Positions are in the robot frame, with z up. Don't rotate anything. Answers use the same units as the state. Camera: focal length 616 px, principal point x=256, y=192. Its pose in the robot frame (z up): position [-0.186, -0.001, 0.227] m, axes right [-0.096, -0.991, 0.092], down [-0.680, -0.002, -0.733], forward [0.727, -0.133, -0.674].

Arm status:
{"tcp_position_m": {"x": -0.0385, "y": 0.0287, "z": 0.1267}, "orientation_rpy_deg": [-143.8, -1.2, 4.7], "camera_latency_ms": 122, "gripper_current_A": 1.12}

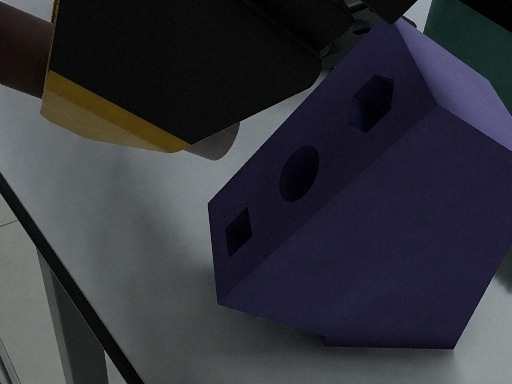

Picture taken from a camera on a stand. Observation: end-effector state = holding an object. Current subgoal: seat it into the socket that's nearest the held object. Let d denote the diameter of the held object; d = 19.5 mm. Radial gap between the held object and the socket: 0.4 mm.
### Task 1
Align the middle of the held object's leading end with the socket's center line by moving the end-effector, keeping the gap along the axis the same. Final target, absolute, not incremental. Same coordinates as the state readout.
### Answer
{"x": -0.0388, "y": 0.0299, "z": 0.1247}
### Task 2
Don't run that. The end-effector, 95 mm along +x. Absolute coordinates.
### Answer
{"x": 0.0565, "y": 0.0287, "z": 0.1267}
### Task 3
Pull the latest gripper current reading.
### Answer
1.12 A
